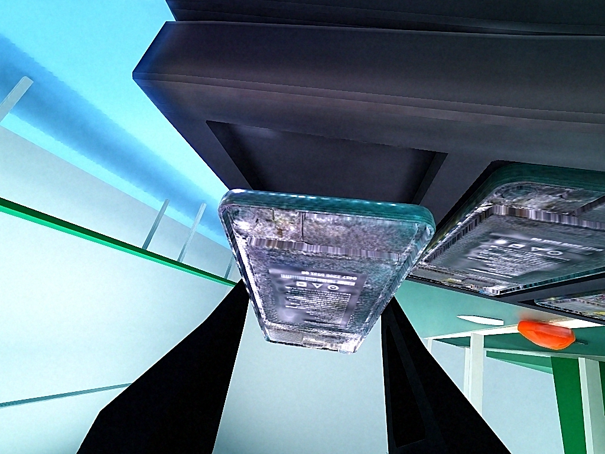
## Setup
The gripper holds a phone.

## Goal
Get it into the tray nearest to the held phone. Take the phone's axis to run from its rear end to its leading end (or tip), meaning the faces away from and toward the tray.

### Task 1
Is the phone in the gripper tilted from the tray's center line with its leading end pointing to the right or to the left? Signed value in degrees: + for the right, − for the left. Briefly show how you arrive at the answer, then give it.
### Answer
Leading end at (314, 297)
10 mm back along its center line: (313, 314)
If it were straight, that would be at (310, 315)
The difference has a component of 2.3 px to the right
At about 1.76 px/mm, that's 2.3 / 1.76 = 1.3 mm
Its rear end leans asin(1.3 / 10) = 7° that way, so its leading end points to the left
=> -7
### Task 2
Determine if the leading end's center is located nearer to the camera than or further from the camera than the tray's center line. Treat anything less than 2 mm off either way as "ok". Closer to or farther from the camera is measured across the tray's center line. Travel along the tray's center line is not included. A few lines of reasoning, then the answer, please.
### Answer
Leading end at (314, 297), tray at (331, 227)
Gap along the axis ≈ 46.8 mm
Pushed straight in, it lands at (332, 225)
Its miss has a component of 2.0 px nearer to the camera
Scale that way ≈ 0.53 px/mm
Offset = 2.0 / 0.53 = 3.8 mm
=> nearer
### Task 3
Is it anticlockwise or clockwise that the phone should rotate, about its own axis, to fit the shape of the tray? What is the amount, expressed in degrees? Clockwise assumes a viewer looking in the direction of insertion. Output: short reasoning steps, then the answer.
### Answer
Across its leading end, its midline runs from (253, 290) to (379, 305)
Matched to the tray, that would run from (254, 293) to (380, 302)
So it's rolled about 6° clockwise
=> 6° anticlockwise
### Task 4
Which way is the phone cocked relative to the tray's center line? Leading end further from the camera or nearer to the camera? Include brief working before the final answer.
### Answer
If it were straight, the phone would be seen about 86° from end-on
It's seen about 66° from end-on
Its rear end leans 86 - 66 = 20° nearer to the camera, so its leading end points further from the camera
=> further
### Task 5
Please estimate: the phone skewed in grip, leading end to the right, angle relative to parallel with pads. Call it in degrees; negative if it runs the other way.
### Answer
0
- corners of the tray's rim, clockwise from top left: (205, 120), (454, 142), (381, 270), (296, 251)
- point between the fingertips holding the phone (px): (315, 291)
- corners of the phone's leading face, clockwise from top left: (218, 185), (439, 204), (355, 344), (267, 333)
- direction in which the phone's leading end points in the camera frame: [0.12, -0.76, 0.63]
